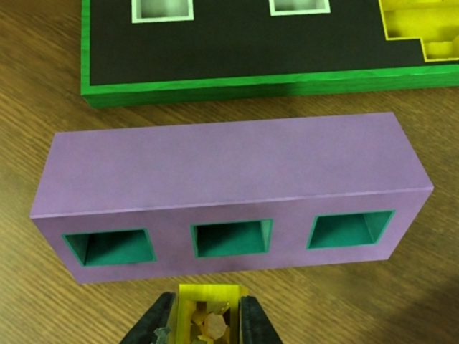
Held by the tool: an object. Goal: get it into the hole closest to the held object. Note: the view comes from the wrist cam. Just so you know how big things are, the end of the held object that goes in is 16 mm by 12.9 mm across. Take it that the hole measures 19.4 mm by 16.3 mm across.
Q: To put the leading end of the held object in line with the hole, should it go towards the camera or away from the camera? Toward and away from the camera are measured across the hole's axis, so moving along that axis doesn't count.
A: towards

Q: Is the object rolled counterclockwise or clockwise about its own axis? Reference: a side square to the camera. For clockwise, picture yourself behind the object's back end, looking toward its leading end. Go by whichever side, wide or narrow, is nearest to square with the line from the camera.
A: counterclockwise

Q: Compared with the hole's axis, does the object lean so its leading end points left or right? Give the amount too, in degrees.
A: right, 6°

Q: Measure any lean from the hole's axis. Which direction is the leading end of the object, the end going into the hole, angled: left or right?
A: right

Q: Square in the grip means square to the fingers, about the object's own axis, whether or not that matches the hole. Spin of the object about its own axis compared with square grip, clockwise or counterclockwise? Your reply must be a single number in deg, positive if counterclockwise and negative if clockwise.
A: 12

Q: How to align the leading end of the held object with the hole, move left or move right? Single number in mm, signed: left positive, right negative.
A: -5.5

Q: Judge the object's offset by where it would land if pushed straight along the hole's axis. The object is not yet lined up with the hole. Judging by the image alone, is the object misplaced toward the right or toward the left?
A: Toward the left

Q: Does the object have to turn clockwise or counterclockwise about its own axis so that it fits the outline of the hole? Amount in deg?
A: clockwise, 12°

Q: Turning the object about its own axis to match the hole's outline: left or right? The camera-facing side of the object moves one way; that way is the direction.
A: right

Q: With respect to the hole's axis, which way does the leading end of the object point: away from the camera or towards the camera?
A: towards

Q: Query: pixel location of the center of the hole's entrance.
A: (231, 239)

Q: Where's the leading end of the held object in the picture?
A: (214, 285)

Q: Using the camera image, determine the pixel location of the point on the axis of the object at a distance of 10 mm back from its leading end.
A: (213, 325)

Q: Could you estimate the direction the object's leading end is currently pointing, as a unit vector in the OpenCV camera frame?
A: [0.03, -0.94, 0.34]

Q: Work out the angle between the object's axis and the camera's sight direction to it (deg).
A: 87°

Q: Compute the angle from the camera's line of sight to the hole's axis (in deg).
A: 60°

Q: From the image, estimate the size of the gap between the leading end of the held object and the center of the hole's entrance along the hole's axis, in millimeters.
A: 8.3 mm

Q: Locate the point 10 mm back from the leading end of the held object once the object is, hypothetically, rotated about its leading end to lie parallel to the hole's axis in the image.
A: (217, 322)

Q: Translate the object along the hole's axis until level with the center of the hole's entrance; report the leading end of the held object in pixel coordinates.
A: (213, 257)

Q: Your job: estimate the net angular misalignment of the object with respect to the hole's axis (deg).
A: 21°
